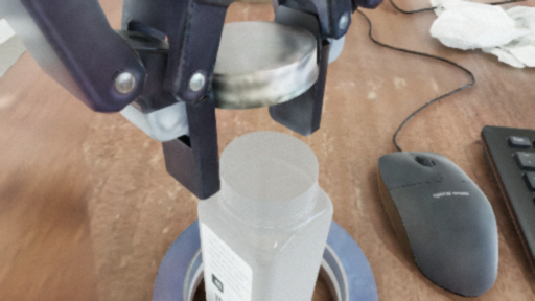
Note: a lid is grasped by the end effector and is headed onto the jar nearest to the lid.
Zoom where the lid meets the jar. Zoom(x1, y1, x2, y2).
zoom(150, 0, 400, 250)
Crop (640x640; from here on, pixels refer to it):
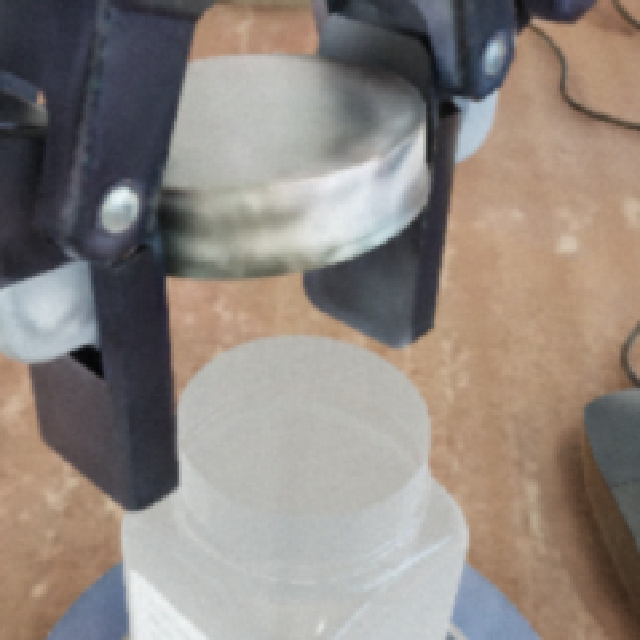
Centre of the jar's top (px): (304, 417)
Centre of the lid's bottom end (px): (249, 192)
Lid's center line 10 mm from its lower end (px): (242, 116)
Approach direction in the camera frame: [-0.05, 0.74, 0.67]
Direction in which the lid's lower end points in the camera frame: [0.06, 0.81, 0.58]
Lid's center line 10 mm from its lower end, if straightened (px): (251, 120)
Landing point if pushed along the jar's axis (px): (245, 381)

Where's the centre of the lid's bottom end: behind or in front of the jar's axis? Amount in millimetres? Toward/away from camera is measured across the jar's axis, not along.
7.1 mm behind

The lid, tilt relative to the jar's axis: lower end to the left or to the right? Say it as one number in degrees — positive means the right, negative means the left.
7

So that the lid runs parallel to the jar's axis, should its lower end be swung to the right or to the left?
Left

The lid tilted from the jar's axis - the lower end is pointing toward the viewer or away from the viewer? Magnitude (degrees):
7° toward

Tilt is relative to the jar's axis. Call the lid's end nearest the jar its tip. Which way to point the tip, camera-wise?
Away from the camera.
